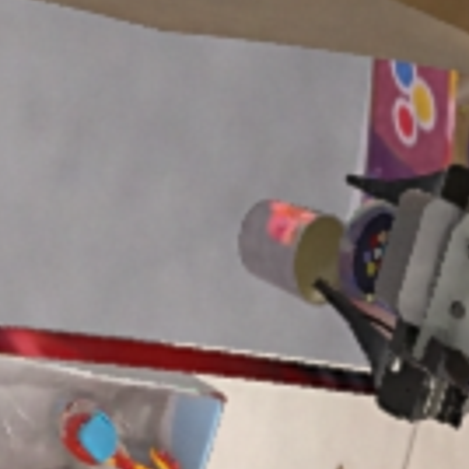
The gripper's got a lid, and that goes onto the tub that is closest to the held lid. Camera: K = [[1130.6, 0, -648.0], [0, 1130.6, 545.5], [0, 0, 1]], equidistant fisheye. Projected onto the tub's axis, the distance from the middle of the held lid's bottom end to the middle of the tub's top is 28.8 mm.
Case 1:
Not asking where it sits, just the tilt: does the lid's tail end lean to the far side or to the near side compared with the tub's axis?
far side
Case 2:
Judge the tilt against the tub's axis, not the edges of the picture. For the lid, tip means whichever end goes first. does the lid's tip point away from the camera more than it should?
no
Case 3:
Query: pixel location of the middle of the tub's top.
[324, 260]
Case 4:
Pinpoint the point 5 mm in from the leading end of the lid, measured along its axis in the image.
[378, 254]
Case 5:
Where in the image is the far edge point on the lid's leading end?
[398, 261]
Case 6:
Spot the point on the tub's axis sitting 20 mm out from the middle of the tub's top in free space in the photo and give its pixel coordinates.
[352, 271]
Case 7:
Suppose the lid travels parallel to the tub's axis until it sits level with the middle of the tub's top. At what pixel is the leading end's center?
[329, 235]
